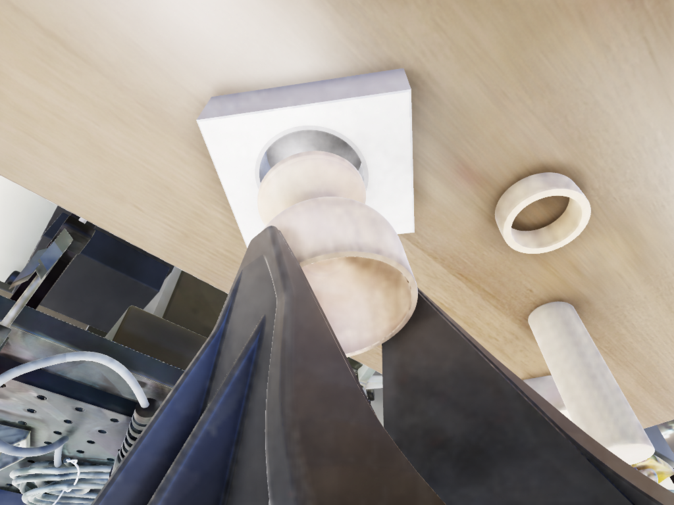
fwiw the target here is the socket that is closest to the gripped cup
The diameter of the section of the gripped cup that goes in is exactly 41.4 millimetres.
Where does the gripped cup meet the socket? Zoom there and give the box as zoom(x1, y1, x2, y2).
zoom(150, 80, 460, 390)
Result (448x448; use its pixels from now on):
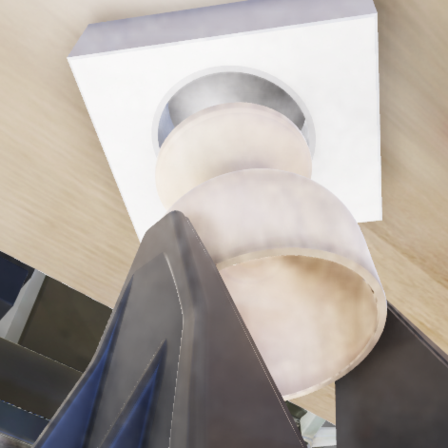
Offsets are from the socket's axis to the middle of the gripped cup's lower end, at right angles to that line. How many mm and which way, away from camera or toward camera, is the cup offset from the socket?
3 mm toward the camera.
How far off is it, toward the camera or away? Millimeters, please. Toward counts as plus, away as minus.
+3 mm
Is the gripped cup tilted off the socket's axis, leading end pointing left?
Yes
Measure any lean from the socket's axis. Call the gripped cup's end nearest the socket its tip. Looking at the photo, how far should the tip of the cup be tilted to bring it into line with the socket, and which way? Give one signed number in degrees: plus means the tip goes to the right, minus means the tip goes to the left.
11°
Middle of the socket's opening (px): x=233, y=142
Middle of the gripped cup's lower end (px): x=233, y=171
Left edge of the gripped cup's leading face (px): x=154, y=170
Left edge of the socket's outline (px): x=157, y=133
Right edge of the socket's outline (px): x=308, y=151
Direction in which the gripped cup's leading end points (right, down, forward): [-0.17, -0.66, 0.73]
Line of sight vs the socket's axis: 32°
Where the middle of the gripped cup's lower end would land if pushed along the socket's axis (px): x=237, y=134
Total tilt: 11°
